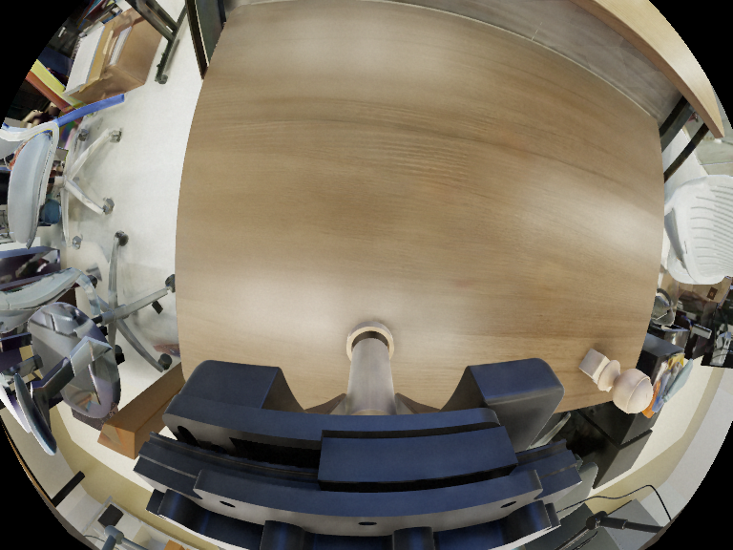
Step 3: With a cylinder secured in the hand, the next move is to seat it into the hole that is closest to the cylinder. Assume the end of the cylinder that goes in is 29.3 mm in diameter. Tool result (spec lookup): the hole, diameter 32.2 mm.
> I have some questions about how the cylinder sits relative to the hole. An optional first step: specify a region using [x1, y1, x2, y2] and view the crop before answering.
[300, 280, 460, 440]
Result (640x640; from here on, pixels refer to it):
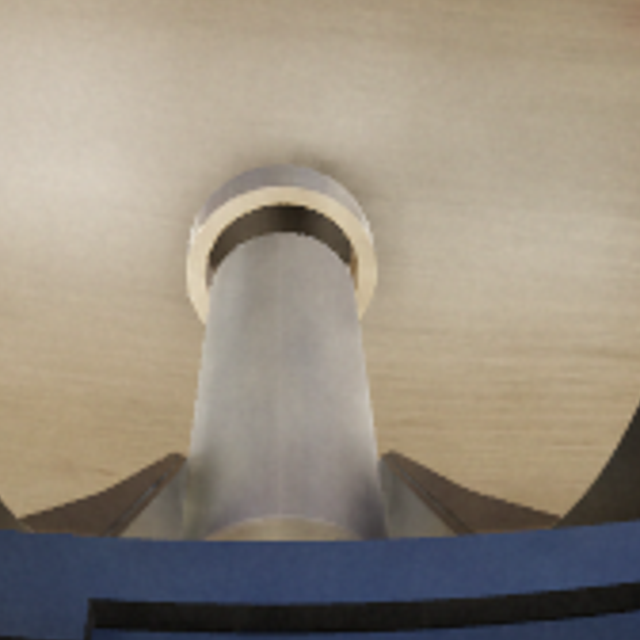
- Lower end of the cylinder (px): [282, 296]
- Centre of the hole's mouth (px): [281, 275]
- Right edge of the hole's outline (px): [358, 269]
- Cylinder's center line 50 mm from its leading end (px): [284, 436]
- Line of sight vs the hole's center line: 24°
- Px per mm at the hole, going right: 4.7
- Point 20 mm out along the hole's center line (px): [284, 316]
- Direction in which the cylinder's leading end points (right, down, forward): [0.01, -0.19, 0.98]
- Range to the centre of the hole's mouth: 23.3 cm
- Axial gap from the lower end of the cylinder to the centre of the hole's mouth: 10.4 mm
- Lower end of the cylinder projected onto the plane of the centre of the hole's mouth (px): [281, 275]
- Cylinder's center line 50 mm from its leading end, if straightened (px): [291, 425]

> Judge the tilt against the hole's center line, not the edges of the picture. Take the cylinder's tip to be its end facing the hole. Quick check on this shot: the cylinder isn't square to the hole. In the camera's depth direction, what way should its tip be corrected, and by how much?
Away from the camera, 2°

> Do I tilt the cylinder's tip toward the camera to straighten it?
No.

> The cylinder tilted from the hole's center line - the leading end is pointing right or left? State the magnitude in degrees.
Right, 1°
